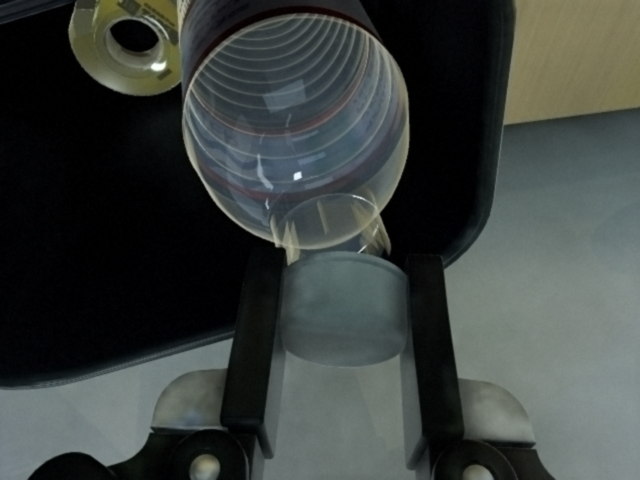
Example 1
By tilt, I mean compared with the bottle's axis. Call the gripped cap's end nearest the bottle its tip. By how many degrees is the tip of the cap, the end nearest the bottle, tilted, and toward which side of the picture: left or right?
15° to the right

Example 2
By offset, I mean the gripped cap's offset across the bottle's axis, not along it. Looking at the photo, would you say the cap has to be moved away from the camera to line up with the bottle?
No
